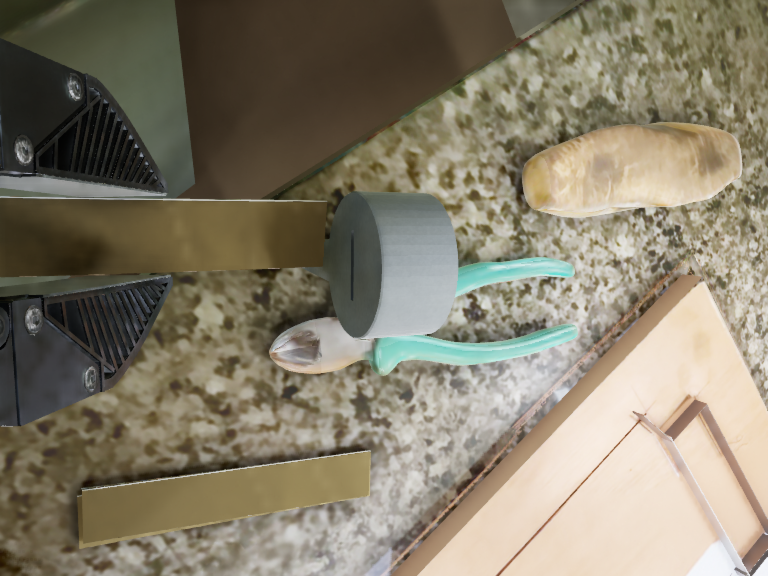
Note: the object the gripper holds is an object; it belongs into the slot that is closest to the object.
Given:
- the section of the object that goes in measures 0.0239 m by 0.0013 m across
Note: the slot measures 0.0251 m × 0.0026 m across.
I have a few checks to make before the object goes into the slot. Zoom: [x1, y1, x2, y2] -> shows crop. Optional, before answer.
[10, 70, 370, 430]
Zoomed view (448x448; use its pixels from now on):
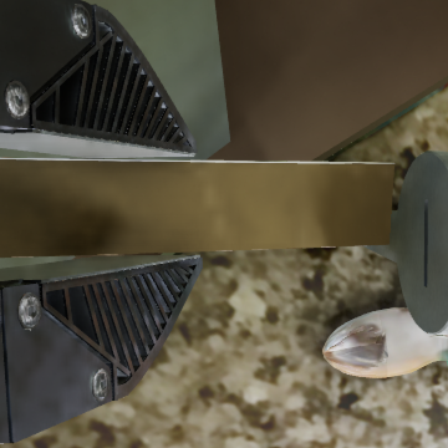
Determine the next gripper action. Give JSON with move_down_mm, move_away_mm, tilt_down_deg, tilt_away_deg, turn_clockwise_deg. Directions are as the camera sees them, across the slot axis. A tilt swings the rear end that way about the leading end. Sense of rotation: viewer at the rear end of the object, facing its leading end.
{"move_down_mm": 11.3, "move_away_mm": -1.8, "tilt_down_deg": 0, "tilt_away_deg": 0, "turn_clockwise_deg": -12}
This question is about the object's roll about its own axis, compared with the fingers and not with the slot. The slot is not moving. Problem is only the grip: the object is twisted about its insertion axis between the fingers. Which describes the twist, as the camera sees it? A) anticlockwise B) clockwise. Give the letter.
B
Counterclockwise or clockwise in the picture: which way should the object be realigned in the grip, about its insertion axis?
counterclockwise
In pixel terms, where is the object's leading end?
(391, 204)
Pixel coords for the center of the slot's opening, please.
(425, 243)
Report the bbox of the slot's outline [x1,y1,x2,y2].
[423, 199, 427, 287]
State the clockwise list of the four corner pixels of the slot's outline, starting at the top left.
(424, 199), (427, 200), (427, 287), (423, 286)
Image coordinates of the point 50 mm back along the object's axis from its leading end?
(206, 205)
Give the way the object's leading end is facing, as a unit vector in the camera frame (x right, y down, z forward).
[0.91, -0.04, 0.42]
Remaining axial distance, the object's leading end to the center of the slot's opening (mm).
9.5 mm
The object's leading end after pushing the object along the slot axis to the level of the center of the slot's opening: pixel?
(423, 204)
